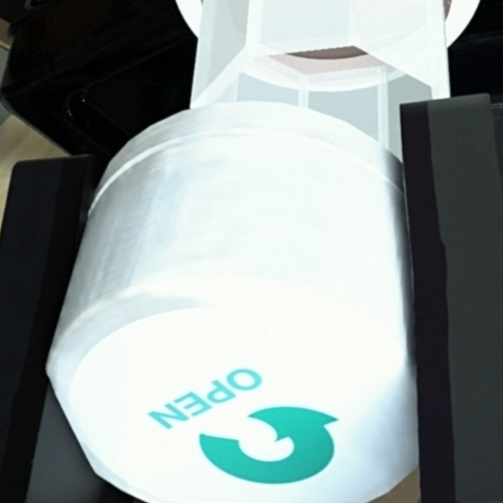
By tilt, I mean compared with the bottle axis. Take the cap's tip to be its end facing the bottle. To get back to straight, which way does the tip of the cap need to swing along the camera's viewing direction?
Toward the camera
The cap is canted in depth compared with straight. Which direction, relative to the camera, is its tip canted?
Away from the camera
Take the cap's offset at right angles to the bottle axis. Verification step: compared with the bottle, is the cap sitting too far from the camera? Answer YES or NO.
YES
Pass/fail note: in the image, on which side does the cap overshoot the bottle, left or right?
Left
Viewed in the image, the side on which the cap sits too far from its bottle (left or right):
Left
